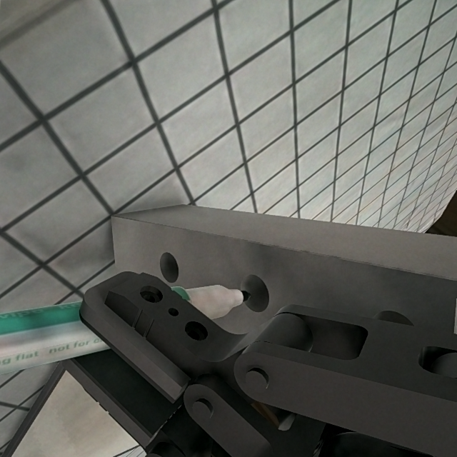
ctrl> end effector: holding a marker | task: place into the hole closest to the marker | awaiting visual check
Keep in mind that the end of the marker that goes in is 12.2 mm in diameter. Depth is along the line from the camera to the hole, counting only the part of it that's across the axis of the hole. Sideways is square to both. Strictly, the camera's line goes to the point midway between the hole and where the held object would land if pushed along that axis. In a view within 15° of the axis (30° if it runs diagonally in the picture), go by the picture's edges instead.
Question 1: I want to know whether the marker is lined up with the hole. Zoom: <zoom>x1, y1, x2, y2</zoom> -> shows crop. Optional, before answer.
<zoom>190, 220, 310, 340</zoom>
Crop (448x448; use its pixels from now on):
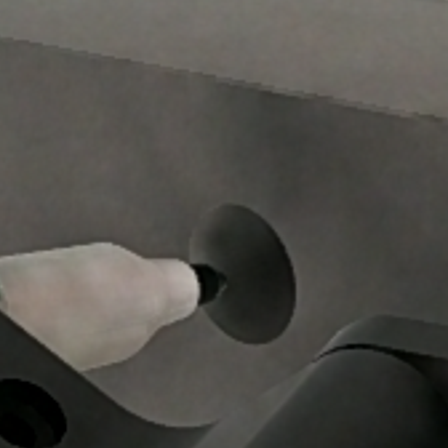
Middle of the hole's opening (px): [240, 274]
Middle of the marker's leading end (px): [223, 279]
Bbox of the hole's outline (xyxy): [188, 204, 296, 344]
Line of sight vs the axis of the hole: 46.1 deg
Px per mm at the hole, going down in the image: 9.5
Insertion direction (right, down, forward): [0.71, -0.16, 0.68]
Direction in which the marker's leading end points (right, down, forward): [0.73, -0.03, 0.68]
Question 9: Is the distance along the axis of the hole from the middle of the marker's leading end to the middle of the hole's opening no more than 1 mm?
Yes
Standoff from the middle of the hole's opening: 0 mm
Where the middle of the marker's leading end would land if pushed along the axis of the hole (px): [226, 278]
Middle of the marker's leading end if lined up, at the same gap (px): [237, 275]
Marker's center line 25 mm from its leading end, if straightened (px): [49, 348]
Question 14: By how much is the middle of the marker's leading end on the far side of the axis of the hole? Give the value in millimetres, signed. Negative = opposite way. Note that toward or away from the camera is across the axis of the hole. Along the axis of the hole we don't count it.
2
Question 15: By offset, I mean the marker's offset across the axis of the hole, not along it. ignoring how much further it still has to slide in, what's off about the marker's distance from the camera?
it's too far
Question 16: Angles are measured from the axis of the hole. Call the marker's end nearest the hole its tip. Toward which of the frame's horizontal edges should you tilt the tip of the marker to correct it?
Toward the top edge
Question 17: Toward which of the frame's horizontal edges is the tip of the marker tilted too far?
Toward the bottom edge
